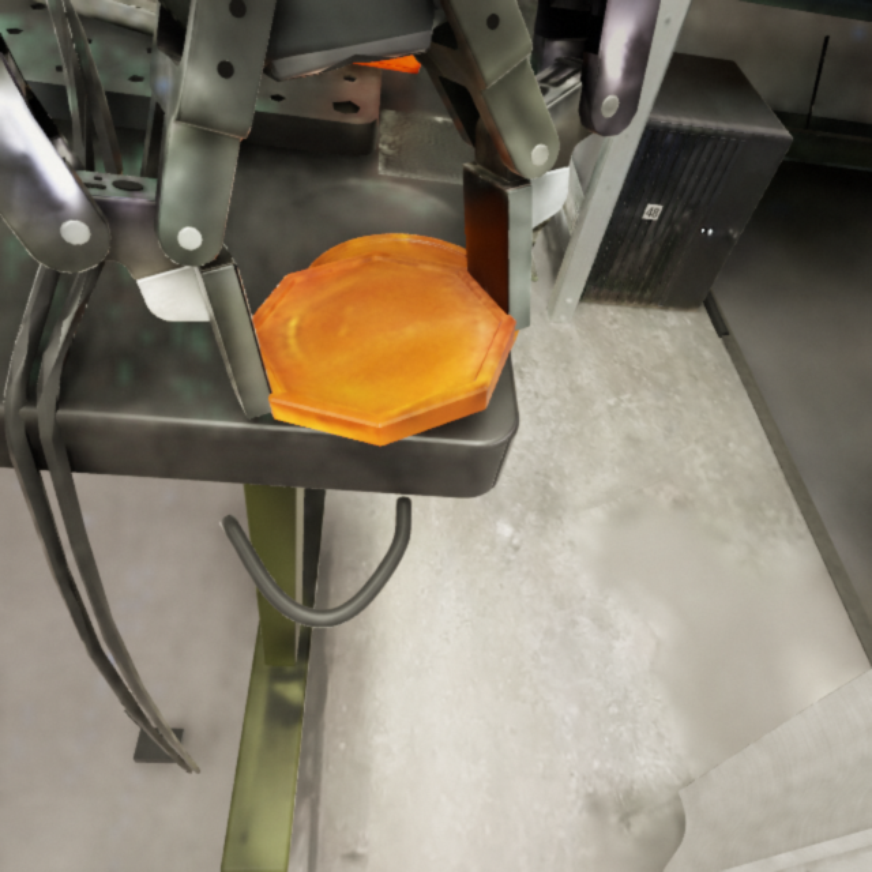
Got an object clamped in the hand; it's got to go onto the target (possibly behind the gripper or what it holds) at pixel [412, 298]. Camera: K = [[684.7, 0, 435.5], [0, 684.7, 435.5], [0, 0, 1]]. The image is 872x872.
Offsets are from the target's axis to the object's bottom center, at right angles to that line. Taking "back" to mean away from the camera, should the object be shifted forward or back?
back
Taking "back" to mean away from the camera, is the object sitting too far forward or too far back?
too far forward
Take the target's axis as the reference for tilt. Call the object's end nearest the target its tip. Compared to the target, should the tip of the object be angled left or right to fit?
Left.
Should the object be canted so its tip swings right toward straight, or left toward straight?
Left
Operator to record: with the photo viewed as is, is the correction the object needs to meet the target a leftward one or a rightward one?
Rightward
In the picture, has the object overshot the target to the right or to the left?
It has overshot to the left.
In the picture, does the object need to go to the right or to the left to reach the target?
It needs to go to the right.
